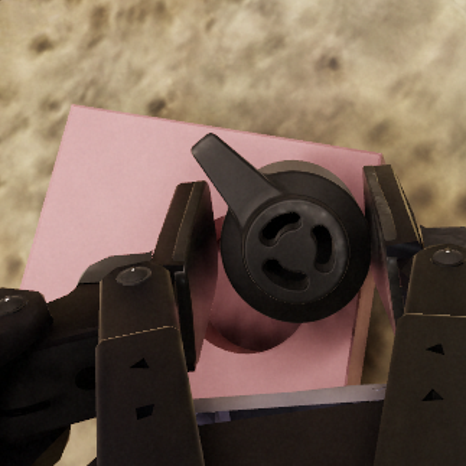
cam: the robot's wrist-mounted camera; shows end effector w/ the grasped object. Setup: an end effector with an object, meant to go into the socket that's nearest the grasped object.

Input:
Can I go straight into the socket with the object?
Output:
Not yet. Tilt the object's back end 11 deg to the left and 14 deg toward the top of the picture, pivoting on its leading end. Shift the object 12.4 mm to the left and 11.5 mm toward the bottom of the picture. Then slide it straight in.

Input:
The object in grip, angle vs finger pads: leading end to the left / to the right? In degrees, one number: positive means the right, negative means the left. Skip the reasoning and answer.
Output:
-2

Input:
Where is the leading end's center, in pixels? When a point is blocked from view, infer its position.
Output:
(293, 226)

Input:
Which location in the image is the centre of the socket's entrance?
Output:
(245, 280)

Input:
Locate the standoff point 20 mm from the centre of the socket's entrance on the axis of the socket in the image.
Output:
(224, 275)

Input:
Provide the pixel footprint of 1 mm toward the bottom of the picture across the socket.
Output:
4.5

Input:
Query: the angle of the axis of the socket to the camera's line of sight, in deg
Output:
13

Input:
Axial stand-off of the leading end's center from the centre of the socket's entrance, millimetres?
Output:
Unclear from nearly end-on: probably 0 to 21 mm. A look from the side would settle it.

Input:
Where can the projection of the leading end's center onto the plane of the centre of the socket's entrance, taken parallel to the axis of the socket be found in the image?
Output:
(297, 228)

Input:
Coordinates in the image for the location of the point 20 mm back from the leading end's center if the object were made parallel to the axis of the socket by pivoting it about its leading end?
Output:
(277, 215)
